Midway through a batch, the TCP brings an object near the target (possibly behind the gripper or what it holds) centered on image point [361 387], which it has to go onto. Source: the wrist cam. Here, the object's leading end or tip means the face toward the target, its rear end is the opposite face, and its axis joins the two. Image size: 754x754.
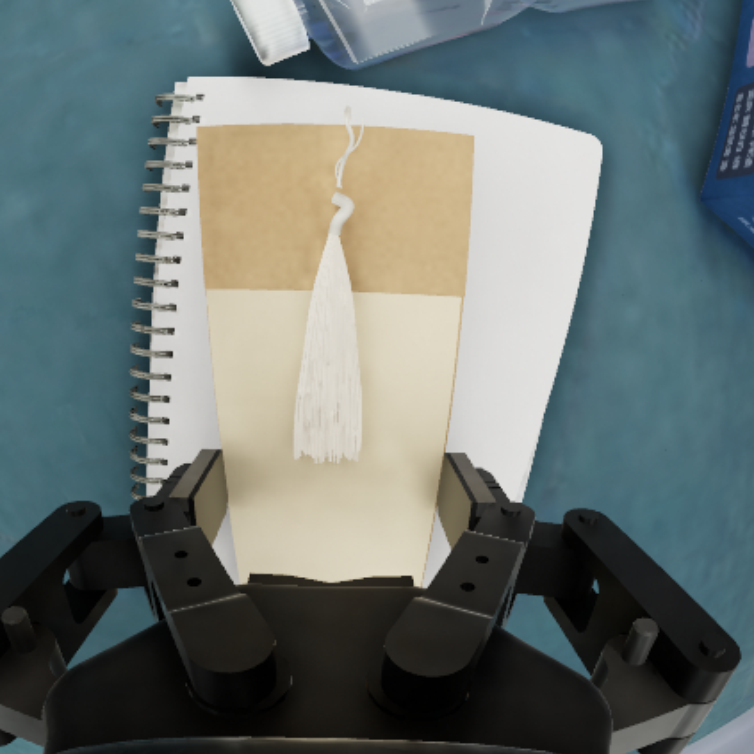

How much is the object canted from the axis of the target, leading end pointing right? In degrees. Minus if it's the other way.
1
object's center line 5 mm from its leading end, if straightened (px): [332, 483]
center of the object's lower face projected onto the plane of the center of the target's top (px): [333, 448]
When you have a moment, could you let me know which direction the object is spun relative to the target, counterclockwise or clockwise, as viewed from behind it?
Counterclockwise
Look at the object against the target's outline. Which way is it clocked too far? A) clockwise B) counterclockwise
B
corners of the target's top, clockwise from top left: [189, 67], [601, 138], [482, 634], [147, 591]
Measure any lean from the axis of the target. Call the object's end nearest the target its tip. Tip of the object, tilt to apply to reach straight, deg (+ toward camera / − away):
-11°
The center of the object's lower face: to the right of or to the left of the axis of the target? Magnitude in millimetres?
left, 11.0 mm
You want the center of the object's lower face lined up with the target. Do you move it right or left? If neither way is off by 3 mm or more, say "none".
right
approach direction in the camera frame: [0.04, -0.22, 0.97]
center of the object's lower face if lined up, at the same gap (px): [364, 407]
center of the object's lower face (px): [332, 476]
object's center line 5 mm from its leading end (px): [332, 485]
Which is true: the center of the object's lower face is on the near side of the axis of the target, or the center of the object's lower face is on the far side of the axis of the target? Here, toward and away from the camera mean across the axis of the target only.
far side
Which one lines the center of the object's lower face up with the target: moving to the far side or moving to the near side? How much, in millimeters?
near side, 22.3 mm
